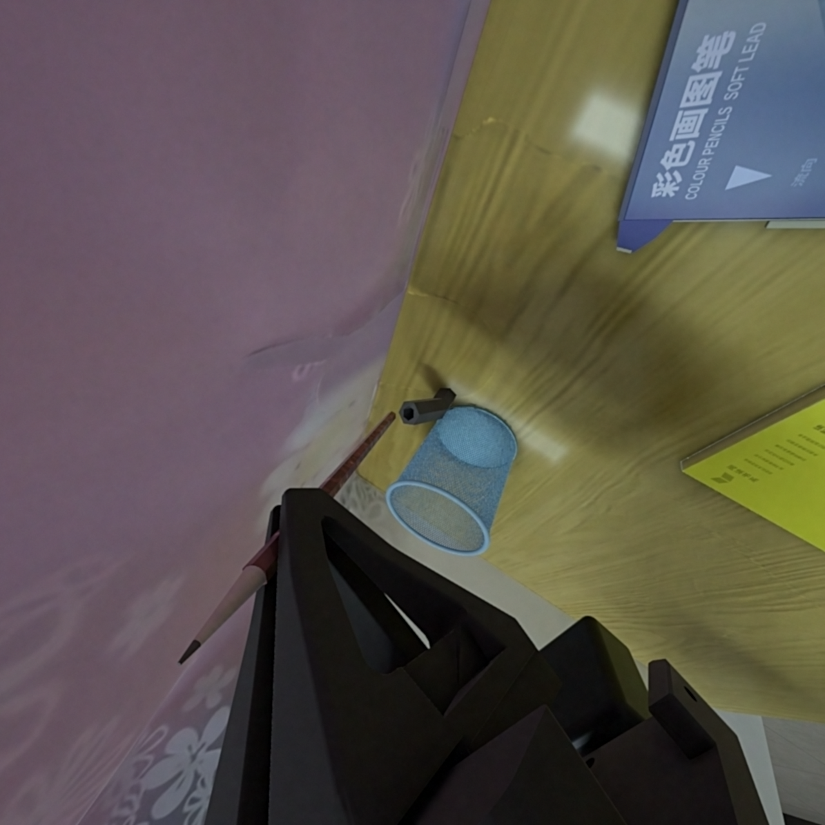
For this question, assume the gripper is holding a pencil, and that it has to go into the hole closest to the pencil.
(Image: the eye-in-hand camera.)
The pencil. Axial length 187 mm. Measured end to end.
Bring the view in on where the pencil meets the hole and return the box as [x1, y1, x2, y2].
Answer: [340, 370, 440, 470]
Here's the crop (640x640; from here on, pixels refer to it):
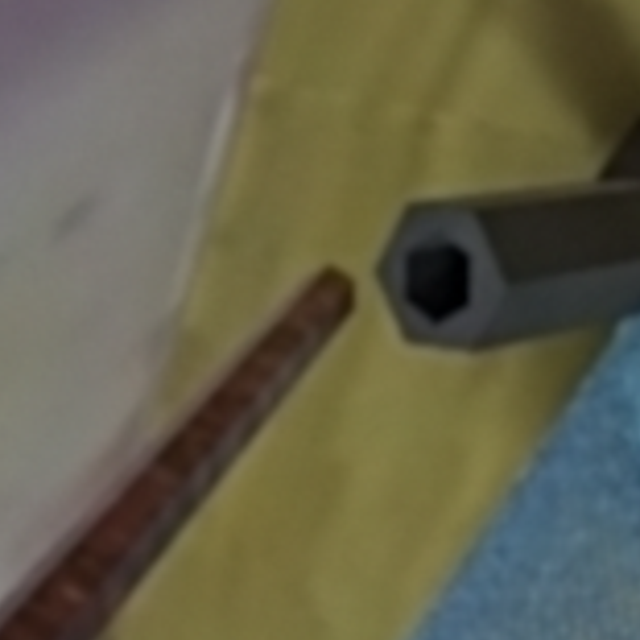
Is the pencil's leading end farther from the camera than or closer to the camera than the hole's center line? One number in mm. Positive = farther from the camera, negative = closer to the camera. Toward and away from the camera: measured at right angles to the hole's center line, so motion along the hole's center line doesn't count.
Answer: +2.7
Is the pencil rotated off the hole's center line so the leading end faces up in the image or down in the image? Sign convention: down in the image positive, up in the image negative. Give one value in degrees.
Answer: -12.0
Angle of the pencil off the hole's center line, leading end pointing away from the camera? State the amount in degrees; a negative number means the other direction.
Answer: +26.0
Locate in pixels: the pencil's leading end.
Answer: (330, 292)
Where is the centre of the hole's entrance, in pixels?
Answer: (437, 277)
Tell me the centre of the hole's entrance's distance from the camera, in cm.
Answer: 24.9 cm
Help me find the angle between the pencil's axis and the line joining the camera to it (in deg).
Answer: 18.9°
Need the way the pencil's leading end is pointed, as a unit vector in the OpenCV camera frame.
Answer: [0.15, -0.24, 0.96]
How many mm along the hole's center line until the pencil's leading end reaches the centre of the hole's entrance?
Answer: 17.5 mm
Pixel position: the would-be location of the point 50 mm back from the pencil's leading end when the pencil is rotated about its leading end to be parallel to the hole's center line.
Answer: (2, 348)
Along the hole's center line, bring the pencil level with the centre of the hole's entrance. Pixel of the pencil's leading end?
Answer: (420, 277)
